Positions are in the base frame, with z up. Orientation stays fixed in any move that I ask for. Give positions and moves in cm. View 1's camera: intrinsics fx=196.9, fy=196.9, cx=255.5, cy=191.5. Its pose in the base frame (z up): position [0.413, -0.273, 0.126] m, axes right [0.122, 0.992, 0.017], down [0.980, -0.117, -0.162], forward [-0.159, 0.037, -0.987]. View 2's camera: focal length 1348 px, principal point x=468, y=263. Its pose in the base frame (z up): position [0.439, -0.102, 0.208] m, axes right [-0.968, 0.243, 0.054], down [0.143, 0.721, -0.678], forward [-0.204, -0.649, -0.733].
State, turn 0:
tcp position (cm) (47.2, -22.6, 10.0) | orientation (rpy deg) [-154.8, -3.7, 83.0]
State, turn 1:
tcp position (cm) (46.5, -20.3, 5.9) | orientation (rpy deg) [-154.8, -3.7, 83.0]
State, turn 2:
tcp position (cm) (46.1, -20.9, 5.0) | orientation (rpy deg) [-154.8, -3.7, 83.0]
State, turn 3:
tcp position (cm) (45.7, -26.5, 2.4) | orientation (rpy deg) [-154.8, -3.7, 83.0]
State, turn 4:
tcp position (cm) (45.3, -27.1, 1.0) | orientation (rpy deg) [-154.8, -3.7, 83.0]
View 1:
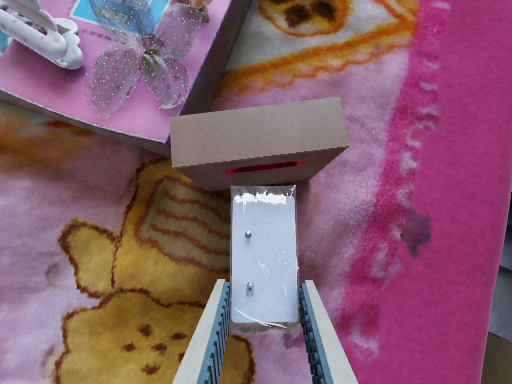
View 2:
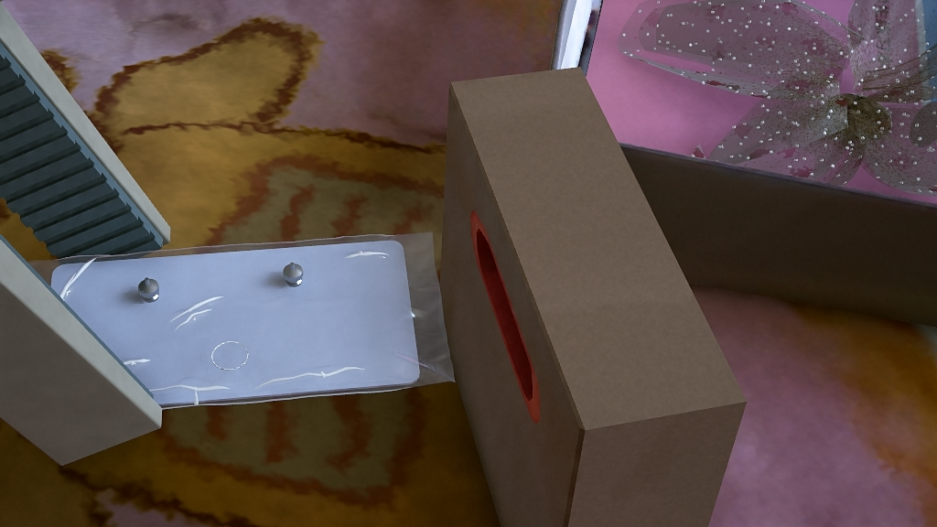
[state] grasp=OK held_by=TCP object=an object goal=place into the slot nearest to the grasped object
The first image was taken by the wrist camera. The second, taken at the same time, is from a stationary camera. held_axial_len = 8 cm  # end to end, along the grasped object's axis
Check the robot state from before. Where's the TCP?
(45.3, -27.1, 1.0)

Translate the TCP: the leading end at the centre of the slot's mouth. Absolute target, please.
(44.2, -26.9, 0.8)
